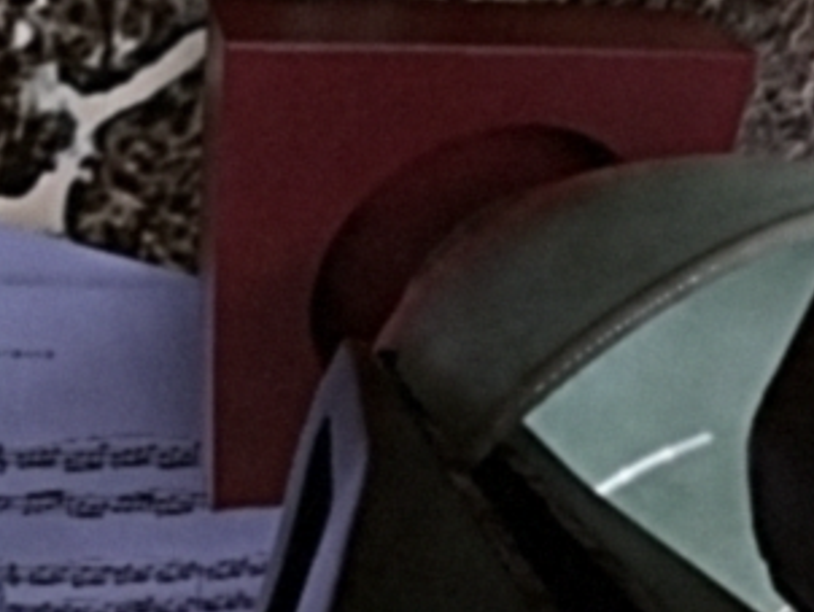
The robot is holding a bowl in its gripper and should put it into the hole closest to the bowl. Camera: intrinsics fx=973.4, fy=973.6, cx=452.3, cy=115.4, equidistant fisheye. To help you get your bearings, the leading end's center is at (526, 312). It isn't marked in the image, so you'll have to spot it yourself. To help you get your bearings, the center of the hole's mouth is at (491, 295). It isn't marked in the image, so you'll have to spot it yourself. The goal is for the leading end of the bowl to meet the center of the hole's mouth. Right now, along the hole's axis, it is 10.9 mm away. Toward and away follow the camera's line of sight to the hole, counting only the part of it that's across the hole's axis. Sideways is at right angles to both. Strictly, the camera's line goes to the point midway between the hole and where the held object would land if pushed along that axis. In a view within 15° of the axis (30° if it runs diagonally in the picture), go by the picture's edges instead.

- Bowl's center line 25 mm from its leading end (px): (591, 395)
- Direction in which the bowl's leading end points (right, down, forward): [-0.40, -0.44, 0.81]
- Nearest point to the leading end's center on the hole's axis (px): (511, 327)
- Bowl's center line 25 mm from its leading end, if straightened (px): (581, 395)
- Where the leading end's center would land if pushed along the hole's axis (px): (505, 281)
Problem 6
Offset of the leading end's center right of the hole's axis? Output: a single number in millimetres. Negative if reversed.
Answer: 3.9
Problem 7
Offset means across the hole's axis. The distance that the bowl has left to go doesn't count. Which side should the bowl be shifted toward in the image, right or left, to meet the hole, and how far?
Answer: Left, 3.9 mm
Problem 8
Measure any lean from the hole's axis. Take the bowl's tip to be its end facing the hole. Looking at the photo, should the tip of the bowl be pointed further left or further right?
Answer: It should be pointed further right.
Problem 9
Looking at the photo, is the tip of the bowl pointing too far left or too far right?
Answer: It's pointing too far left.
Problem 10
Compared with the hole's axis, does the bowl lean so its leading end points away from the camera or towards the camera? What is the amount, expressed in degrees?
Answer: 4° towards
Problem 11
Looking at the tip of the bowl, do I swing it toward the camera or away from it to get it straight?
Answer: Away
